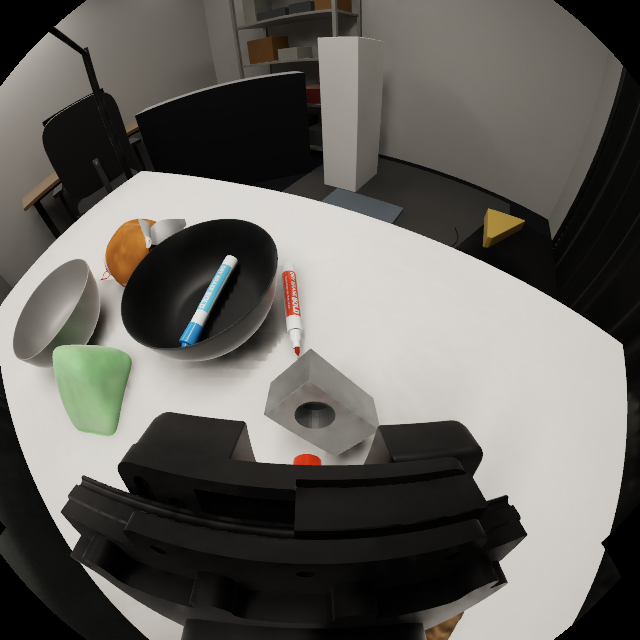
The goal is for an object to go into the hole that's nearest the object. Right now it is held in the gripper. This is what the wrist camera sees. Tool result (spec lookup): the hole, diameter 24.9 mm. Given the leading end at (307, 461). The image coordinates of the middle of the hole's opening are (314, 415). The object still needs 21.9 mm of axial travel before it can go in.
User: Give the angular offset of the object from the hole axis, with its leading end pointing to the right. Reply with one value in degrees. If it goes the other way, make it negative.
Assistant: 0

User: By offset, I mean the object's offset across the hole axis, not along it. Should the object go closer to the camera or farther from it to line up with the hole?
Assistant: Closer

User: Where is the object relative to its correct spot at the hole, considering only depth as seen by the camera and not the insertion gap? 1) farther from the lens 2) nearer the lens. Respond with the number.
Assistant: 1

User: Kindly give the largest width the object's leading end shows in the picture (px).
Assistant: 29

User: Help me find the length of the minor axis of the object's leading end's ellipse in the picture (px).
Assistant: 15

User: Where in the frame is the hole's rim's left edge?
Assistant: (294, 415)

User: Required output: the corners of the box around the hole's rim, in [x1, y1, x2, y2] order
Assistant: [294, 401, 335, 428]

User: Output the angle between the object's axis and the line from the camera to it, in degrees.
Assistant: 57

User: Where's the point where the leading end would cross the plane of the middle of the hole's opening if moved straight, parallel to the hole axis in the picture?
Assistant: (308, 433)
